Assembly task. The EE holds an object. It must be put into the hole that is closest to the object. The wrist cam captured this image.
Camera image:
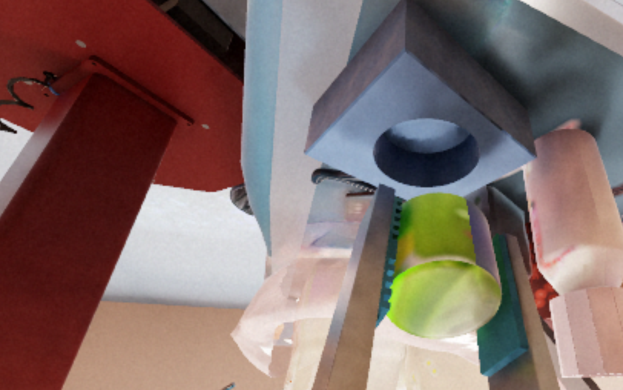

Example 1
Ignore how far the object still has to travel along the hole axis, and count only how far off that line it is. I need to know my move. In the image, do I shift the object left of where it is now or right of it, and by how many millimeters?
Left of it, 3.3 mm

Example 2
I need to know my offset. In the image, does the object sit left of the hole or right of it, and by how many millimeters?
Right of it, 3.3 mm

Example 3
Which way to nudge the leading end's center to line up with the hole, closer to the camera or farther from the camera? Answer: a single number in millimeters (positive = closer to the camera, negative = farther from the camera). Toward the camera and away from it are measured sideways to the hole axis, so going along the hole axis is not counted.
7.9

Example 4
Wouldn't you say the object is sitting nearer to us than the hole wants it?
No

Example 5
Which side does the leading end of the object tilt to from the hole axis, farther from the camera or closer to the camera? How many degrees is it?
27 degrees farther

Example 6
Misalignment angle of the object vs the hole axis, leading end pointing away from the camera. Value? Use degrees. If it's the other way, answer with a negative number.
27
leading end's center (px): [436, 236]
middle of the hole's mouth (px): [426, 157]
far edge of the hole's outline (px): [428, 187]
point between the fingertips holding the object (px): [439, 233]
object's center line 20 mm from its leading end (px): [440, 272]
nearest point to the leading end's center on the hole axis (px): [428, 227]
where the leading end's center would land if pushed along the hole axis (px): [434, 169]
